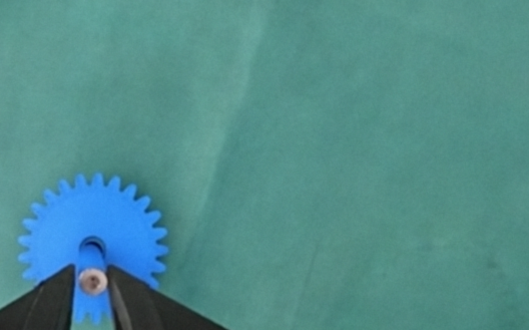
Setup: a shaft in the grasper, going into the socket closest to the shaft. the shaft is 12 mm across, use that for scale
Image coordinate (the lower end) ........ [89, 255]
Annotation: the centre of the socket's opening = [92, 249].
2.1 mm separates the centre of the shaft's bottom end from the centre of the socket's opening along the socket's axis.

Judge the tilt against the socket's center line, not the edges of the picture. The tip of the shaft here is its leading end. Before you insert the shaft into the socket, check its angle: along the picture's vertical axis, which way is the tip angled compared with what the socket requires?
Up

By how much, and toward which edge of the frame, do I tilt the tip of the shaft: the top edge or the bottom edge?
13.0° toward the bottom edge

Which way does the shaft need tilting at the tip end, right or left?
Right

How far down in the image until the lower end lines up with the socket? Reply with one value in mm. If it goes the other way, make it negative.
-3.1

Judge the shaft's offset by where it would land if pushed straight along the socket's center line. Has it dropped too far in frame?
Yes

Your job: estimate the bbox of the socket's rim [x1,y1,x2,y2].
[79, 237, 105, 262]

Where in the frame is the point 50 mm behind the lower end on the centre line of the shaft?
[93, 282]

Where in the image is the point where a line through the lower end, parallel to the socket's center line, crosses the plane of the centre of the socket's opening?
[89, 255]
